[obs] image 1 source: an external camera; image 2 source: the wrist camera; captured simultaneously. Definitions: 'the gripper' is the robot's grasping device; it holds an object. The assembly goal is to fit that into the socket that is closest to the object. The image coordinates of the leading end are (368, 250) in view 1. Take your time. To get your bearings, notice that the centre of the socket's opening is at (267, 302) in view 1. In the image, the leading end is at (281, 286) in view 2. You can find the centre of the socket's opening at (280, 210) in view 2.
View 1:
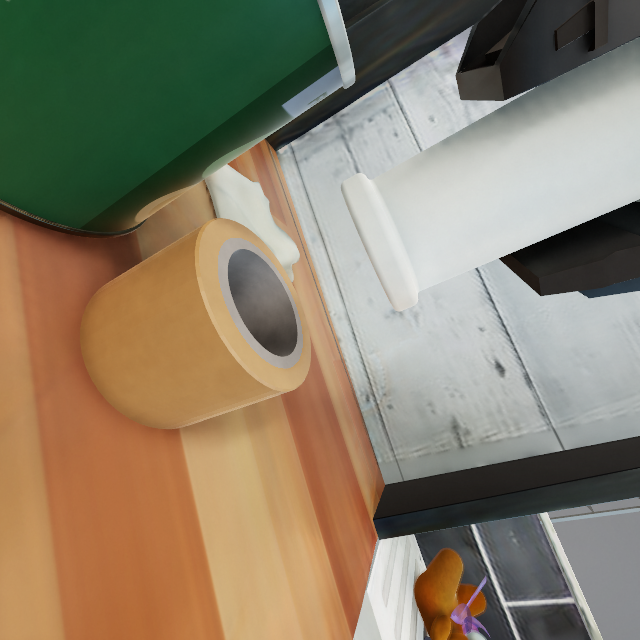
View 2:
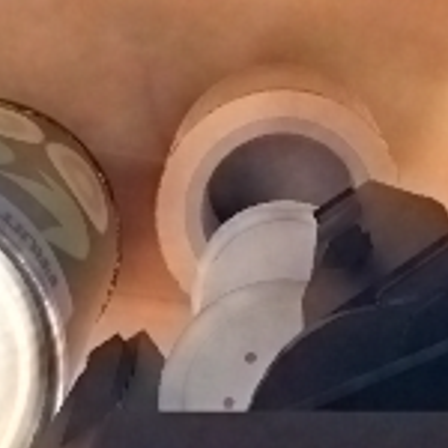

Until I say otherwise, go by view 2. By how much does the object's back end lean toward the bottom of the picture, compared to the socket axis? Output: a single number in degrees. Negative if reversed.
-2
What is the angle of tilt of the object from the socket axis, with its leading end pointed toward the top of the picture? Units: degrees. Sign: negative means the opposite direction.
-2
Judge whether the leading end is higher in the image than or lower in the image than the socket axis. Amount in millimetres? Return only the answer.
5.5 mm lower
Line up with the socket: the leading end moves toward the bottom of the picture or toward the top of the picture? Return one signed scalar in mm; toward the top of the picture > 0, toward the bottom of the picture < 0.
+5.5
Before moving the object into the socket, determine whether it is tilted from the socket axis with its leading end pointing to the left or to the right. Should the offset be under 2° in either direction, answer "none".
none
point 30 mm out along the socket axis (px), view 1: (372, 253)
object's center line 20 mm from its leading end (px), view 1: (462, 205)
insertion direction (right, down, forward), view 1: [-0.88, 0.36, 0.31]
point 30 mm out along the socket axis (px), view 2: (282, 254)
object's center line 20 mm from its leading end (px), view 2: (280, 322)
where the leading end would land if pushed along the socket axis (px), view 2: (280, 238)
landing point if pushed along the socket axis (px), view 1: (257, 302)
